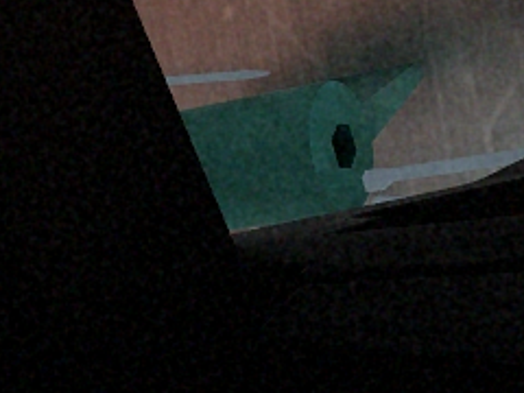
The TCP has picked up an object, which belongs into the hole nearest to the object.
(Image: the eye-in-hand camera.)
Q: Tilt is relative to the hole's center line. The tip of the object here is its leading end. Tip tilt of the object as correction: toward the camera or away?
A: As correction, the tip should be tilted 6° toward the camera.
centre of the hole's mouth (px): (344, 146)
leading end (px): (363, 181)
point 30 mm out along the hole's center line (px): (489, 121)
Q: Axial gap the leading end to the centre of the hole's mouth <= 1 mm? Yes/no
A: no
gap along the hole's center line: 3.2 mm
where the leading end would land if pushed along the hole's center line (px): (348, 183)
